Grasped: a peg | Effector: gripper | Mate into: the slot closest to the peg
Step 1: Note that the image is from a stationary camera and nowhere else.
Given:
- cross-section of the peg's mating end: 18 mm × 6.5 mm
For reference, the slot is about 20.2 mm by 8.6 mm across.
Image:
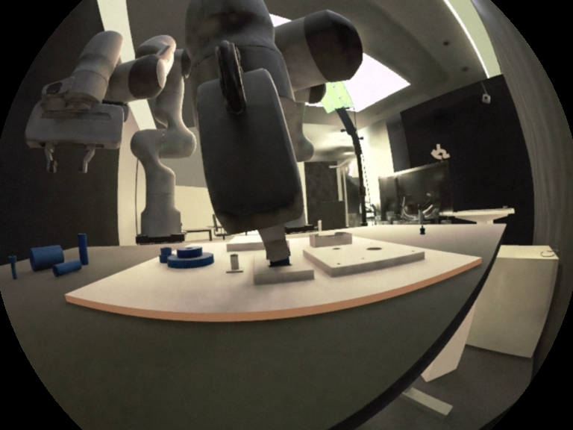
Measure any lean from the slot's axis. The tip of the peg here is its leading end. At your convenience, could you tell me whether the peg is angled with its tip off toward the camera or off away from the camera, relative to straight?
Away
